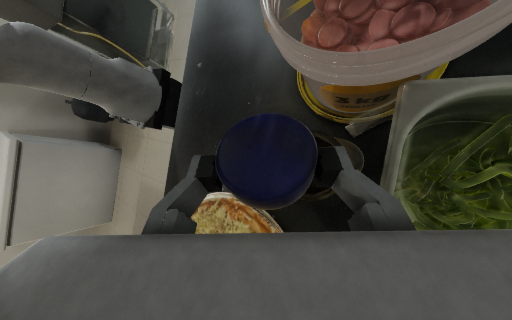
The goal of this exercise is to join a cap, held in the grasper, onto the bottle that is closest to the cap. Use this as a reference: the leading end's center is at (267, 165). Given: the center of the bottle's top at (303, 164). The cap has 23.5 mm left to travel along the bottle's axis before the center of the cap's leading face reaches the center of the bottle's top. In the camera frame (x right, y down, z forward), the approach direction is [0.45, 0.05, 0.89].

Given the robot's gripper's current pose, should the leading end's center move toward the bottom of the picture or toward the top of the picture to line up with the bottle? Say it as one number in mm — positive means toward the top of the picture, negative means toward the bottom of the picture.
0.9
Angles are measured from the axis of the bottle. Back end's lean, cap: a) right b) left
a
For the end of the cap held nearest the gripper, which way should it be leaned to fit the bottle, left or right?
left
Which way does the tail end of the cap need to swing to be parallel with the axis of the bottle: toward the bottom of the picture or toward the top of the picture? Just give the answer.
down
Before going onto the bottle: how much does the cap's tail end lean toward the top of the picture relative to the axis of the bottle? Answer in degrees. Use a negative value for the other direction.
27
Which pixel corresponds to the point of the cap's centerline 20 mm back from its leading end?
(263, 148)
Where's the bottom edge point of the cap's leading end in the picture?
(264, 210)
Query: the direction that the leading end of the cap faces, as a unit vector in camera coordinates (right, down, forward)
[0.18, 0.50, 0.85]
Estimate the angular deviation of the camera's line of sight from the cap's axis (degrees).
29°
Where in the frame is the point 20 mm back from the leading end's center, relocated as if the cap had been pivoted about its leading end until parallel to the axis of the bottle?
(253, 164)
